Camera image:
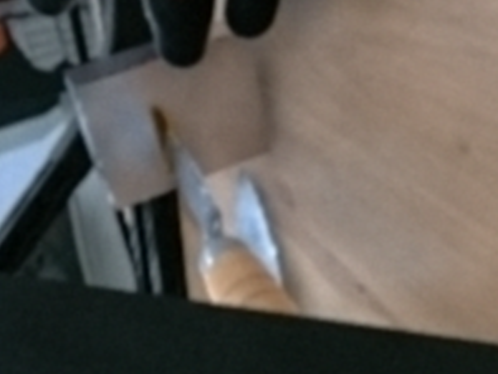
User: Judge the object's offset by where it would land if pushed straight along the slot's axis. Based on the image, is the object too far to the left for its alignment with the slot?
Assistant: Yes
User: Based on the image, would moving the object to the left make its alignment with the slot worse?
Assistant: Yes
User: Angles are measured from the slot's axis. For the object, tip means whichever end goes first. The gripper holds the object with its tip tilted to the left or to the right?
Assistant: The tip is tilted to the right.
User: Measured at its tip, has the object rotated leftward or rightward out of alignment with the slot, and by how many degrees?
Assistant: Rightward, 3°
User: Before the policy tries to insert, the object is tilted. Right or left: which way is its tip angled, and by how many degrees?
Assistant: Right, 3 degrees
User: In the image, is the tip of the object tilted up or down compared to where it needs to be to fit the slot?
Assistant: up
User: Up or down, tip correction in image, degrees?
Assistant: Down 3°
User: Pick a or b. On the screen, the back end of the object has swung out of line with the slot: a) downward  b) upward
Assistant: a
